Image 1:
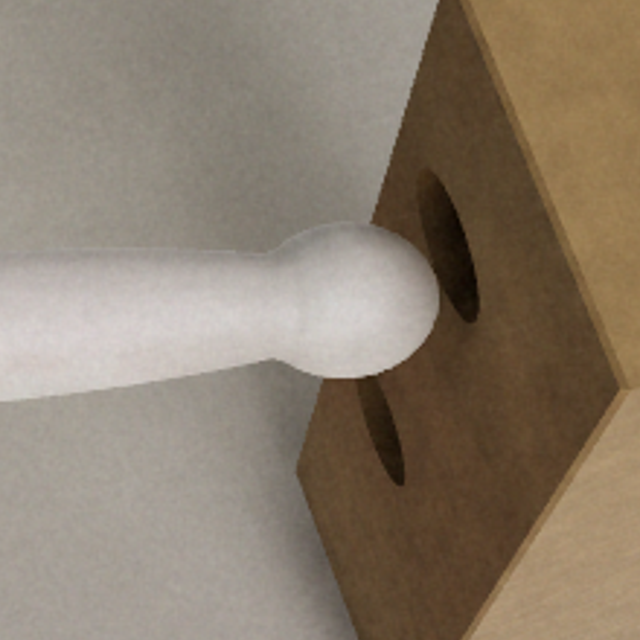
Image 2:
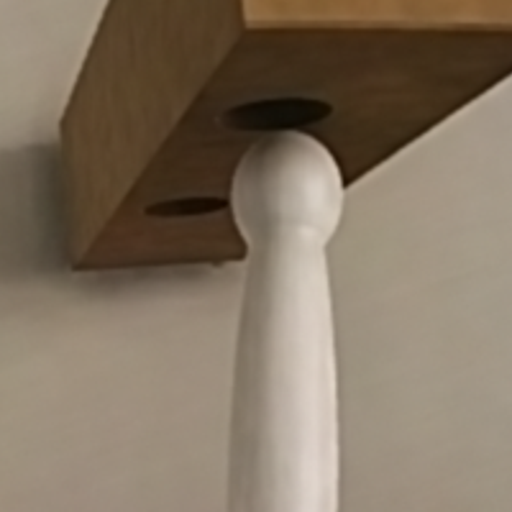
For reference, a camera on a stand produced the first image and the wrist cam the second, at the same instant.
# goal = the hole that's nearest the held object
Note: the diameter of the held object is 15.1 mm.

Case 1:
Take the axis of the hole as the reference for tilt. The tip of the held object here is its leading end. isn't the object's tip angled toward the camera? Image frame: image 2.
no
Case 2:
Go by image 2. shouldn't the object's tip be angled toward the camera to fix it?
yes
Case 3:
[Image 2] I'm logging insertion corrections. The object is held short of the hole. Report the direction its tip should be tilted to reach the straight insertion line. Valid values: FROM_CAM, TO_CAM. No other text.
TO_CAM
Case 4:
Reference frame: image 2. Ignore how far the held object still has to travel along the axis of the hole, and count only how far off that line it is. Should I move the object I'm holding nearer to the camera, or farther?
I should move it nearer.
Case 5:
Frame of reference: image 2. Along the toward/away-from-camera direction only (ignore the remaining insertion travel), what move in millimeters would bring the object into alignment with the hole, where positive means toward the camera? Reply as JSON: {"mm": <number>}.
{"mm": 5.1}
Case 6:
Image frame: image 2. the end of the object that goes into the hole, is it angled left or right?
right
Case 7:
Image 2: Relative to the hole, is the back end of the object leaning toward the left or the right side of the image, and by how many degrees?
Toward the left side, 6 degrees
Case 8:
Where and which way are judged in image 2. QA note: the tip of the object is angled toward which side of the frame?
Right
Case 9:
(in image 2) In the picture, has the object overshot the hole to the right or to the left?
It has overshot to the right.
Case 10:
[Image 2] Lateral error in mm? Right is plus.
1.6 mm
